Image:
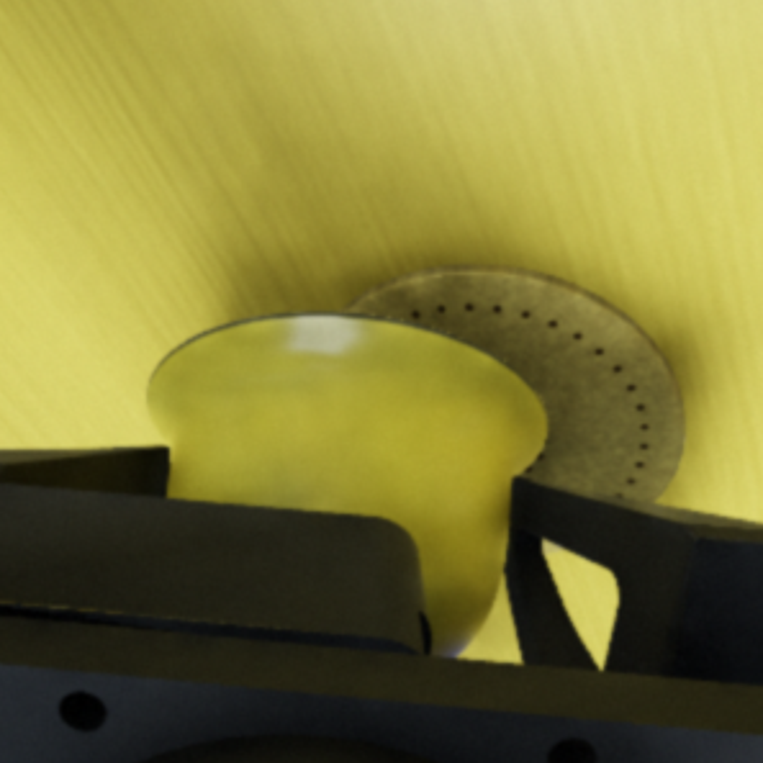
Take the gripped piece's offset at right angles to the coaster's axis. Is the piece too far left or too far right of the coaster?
left

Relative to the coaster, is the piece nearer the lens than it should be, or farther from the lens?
Nearer

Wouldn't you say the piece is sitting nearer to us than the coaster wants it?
Yes

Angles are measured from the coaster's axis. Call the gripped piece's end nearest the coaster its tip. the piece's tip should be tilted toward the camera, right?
no

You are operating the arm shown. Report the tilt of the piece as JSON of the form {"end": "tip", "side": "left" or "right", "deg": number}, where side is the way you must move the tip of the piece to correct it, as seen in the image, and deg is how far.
{"end": "tip", "side": "right", "deg": 12}
